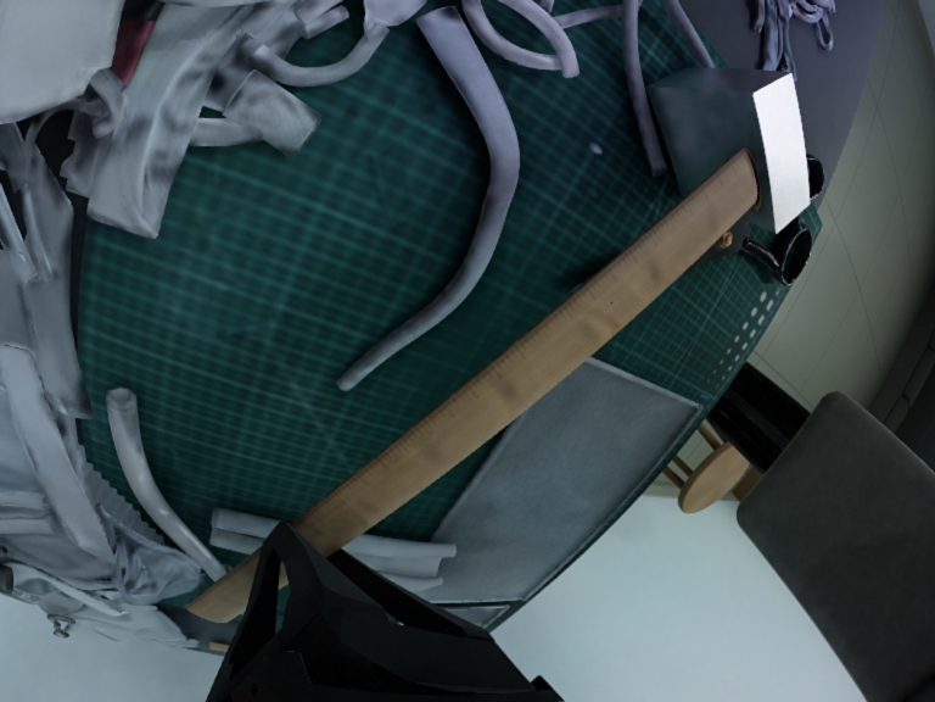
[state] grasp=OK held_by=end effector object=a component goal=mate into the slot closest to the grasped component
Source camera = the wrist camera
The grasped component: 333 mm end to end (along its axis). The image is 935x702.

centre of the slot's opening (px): (755, 180)
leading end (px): (752, 175)
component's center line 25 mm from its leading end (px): (719, 206)
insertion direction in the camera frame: [0.82, -0.57, -0.08]
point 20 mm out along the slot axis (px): (729, 200)
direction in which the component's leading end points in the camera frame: [0.77, -0.64, -0.08]
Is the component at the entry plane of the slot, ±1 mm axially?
no
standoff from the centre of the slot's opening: 10.1 mm
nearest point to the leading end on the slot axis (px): (742, 190)
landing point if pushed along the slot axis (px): (764, 166)
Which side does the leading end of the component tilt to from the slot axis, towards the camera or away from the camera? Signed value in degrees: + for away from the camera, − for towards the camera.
0
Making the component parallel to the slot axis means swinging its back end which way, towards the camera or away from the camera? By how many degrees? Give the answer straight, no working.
0 deg
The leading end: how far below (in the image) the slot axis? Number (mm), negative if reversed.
-2.5
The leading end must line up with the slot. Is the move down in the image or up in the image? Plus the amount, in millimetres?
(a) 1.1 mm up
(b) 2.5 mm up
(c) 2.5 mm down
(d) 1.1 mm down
c
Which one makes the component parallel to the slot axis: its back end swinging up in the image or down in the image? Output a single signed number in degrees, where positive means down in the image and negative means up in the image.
-5
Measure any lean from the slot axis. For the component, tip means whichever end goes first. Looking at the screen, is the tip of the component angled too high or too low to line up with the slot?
Too high
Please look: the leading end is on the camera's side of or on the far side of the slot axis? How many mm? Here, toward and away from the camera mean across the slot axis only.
11.1 mm to the camera's side
